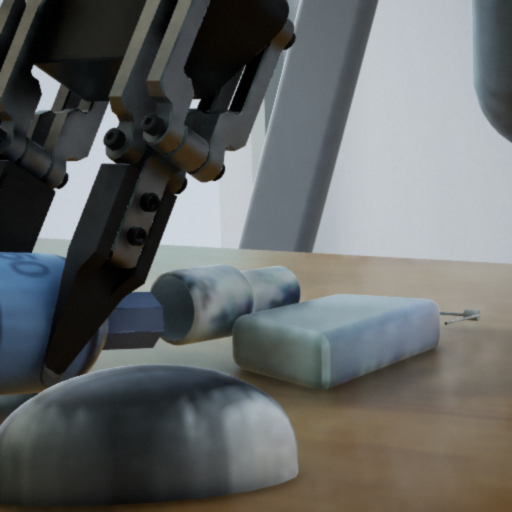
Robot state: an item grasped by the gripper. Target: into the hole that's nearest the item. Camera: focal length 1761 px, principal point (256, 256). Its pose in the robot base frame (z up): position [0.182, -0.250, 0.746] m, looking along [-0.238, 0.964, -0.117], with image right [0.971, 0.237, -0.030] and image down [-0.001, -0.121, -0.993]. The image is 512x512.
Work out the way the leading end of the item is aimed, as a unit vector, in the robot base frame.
[0.48, 0.87, -0.12]
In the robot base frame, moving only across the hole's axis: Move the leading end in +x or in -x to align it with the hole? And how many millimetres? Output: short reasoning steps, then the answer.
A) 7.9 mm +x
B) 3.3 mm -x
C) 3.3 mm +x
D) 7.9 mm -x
Move down in the image ≈ -2.2 mm, along [0.16, -0.10, -0.98]
Move away from the camera ≈ -4.3 mm, along [-0.86, 0.47, -0.19]
x: -2.2 × 0.16 + -4.3 × -0.86 = 3.3 mm
Final answer: C
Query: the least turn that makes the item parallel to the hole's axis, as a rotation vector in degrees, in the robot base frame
[5, -3, 0]
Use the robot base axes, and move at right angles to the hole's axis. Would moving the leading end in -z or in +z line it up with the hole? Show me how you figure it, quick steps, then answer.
Move down in the image ≈ -2.2 mm, along [0.16, -0.10, -0.98]
Move away from the camera ≈ -4.3 mm, along [-0.86, 0.47, -0.19]
z: -2.2 × -0.98 + -4.3 × -0.19 = 3.0 mm
Final answer: +z
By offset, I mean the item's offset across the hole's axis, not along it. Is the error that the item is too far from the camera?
Yes
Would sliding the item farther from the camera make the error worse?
Yes
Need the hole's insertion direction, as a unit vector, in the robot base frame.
[0.49, 0.87, -0.01]
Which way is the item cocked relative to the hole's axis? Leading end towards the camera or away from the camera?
Away
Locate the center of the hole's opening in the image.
(171, 308)
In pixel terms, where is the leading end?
(143, 320)
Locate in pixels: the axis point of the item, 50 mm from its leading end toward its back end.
(11, 323)
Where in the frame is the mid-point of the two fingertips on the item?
(0, 373)
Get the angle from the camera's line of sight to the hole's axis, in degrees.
46 degrees
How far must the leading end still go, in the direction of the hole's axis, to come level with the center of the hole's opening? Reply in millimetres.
7.6 mm
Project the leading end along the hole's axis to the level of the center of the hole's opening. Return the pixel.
(162, 317)
